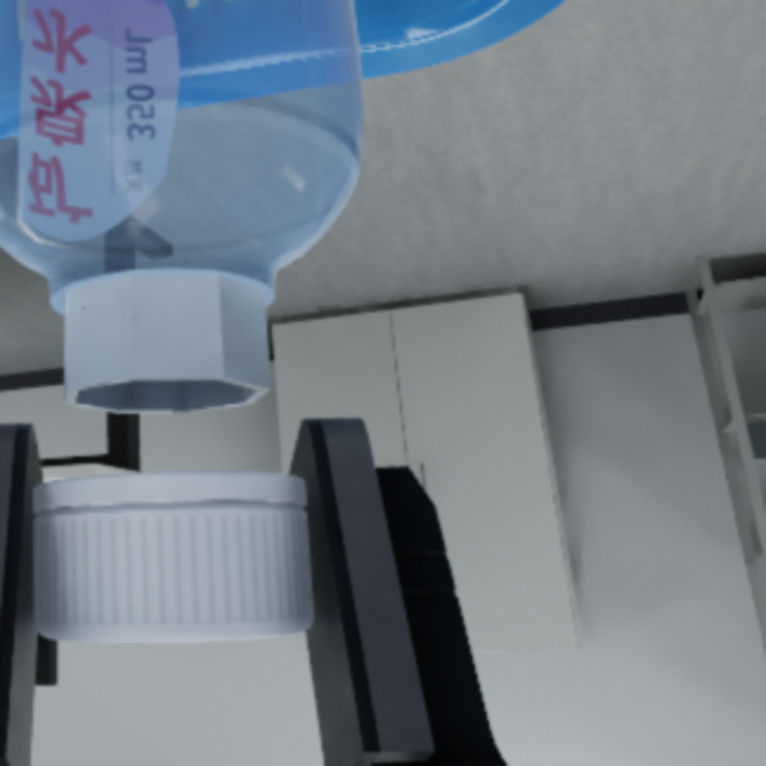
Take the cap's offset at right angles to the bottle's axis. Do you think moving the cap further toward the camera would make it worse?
Yes

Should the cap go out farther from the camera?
Yes
